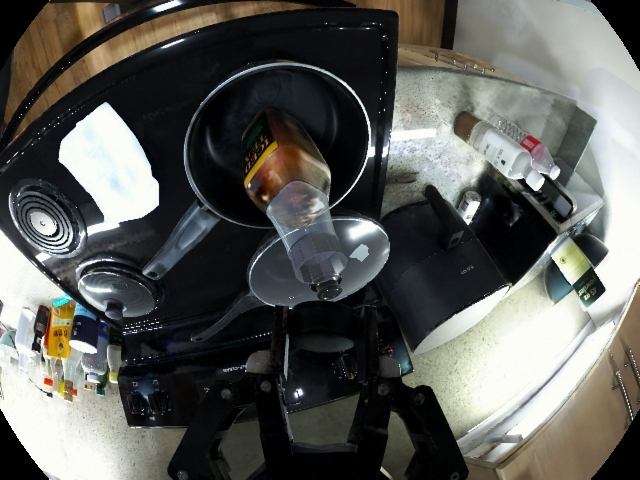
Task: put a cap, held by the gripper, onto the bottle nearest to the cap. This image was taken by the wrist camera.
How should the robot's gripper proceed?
Tilt the cap's back end 19.5° to the right and 4.9° away from the viewer, pivoting on its leading end. Move the cap 7.4 mm to the right and 4.7 mm toward the viewer. Then push it straight on.
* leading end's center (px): (325,313)
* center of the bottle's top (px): (321,268)
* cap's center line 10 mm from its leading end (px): (324,329)
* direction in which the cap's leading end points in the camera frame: [0.05, -0.75, 0.66]
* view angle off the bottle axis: 58.0°
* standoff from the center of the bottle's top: 27.3 mm
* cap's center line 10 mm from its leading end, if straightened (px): (330,328)
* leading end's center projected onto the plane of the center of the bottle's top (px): (312,276)
